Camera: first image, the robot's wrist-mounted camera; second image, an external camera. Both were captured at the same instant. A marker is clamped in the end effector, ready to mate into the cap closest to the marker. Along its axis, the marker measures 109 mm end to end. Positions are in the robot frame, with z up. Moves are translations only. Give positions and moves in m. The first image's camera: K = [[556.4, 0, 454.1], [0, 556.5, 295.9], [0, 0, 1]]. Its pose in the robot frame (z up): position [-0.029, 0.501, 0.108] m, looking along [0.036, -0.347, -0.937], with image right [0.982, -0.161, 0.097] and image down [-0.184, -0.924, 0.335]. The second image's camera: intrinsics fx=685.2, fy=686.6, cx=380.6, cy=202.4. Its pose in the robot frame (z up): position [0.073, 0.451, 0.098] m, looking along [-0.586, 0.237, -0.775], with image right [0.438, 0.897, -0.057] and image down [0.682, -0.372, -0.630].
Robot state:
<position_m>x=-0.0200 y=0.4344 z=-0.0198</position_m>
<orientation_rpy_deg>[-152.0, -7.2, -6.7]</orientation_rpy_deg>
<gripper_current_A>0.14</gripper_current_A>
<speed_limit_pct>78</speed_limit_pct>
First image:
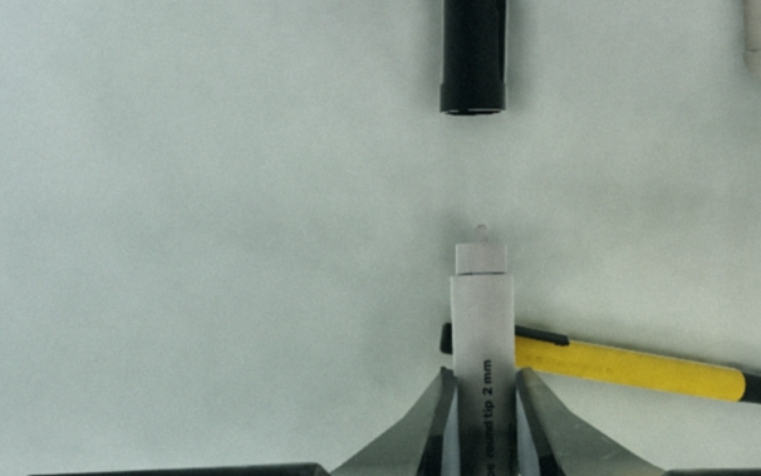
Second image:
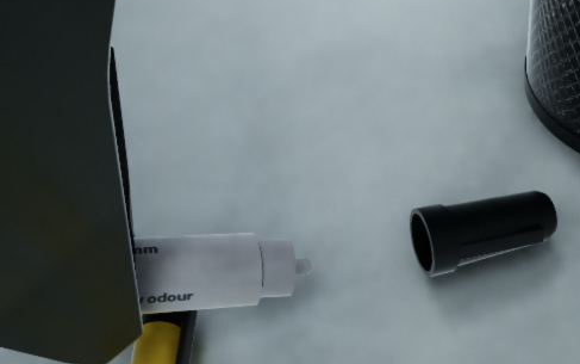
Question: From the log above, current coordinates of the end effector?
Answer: x=-0.0200 y=0.4344 z=-0.0198
